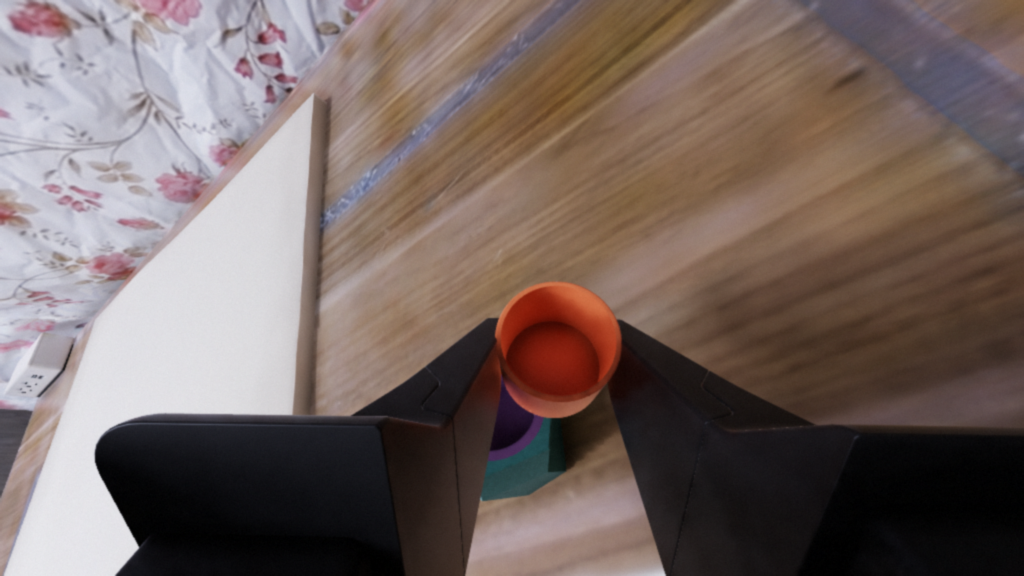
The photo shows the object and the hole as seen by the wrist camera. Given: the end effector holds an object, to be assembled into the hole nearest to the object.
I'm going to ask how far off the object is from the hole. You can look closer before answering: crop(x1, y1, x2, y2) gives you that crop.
crop(410, 166, 820, 576)
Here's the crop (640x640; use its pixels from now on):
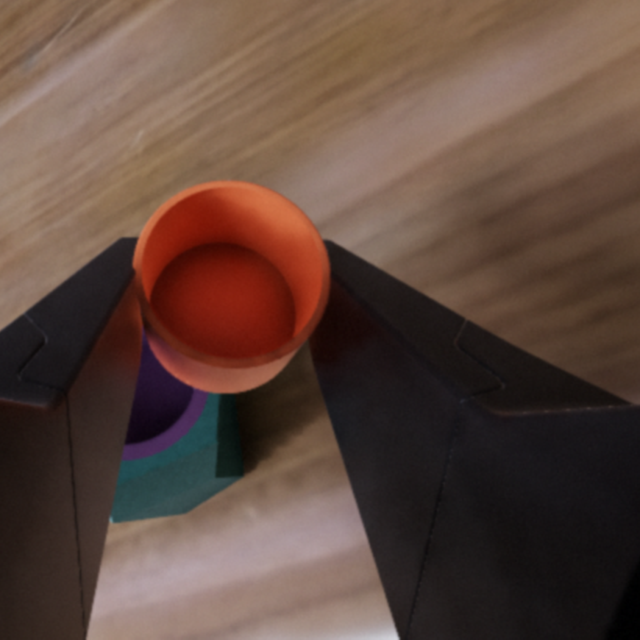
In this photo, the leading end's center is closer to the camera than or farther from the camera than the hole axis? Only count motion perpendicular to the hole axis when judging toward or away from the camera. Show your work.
Leading end at (221, 313), hole at (125, 374)
Gap along the axis ≈ 34.1 mm
Pushed straight in, it lands at (215, 397)
Its miss has a component of 27.8 px closer to the camera
Scale that way ≈ 4.21 px/mm
Offset = 27.8 / 4.21 = 6.6 mm
Final answer: closer
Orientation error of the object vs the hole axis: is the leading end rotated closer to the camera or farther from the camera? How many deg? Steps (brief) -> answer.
If it were straight, the object would be seen about 32° from end-on
It's seen about 16° from end-on
Its back end leans 32 - 16 = 16° closer to the camera, so its leading end points farther from the camera
Final answer: farther, 16°
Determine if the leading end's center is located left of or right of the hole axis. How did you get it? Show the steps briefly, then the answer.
Leading end at (221, 313), hole at (125, 374)
Gap along the axis ≈ 34.1 mm
Pushed straight in, it lands at (215, 397)
Its miss has a component of 89.3 px right
Scale that way ≈ 4.49 px/mm
Offset = 89.3 / 4.49 = 19.9 mm
Final answer: right
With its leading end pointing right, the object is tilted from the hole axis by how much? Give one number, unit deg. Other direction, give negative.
0
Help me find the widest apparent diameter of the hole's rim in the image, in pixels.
142 px
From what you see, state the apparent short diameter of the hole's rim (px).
129 px
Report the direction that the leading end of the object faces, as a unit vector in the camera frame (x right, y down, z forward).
[0.03, 0.44, 0.90]
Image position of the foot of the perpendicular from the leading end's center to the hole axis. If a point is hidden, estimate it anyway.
(111, 288)
